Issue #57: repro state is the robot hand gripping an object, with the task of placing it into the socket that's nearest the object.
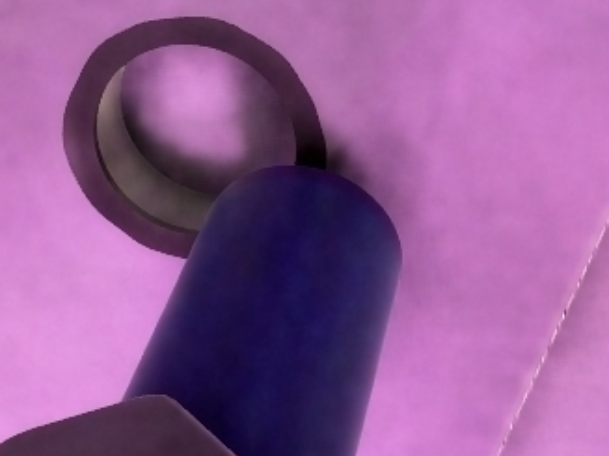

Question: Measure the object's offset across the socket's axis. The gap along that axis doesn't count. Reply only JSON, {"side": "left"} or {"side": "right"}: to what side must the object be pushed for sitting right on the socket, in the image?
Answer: {"side": "left"}
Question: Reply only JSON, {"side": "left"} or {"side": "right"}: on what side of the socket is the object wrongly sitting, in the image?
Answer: {"side": "right"}
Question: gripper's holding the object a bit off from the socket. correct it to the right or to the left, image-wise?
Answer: to the left
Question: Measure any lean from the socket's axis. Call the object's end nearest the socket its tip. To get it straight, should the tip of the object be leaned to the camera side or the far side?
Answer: Lean it 6° to the far side.
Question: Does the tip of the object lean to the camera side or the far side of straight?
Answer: It leans to the camera side, by 6°.
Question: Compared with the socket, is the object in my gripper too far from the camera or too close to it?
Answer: It's too far from the camera.
